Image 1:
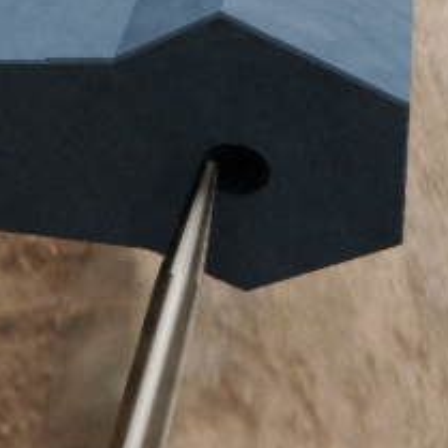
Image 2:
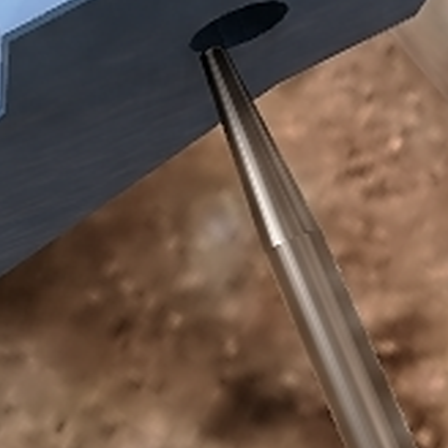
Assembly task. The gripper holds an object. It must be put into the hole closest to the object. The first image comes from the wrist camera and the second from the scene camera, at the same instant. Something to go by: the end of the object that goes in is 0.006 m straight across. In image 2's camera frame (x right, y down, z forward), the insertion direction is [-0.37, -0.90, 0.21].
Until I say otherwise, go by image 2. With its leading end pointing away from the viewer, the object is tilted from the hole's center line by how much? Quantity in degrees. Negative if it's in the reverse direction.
-1
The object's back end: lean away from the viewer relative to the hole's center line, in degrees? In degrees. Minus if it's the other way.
1
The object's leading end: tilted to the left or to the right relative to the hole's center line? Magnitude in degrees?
0 degrees
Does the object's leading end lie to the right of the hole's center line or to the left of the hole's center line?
left
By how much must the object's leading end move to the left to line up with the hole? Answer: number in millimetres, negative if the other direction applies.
-3.4
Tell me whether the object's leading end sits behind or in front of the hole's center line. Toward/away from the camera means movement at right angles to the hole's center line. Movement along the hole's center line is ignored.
behind
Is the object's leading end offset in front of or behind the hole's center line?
behind
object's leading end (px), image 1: (209, 165)
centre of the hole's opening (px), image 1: (234, 169)
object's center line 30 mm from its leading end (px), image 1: (161, 354)
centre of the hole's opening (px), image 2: (239, 27)
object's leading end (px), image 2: (211, 50)
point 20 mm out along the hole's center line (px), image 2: (318, 213)
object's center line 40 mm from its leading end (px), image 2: (374, 430)
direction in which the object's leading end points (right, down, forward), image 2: [-0.38, -0.90, 0.20]
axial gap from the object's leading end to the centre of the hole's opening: 0.6 mm
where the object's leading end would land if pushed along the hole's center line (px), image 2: (208, 44)
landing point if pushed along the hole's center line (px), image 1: (209, 162)
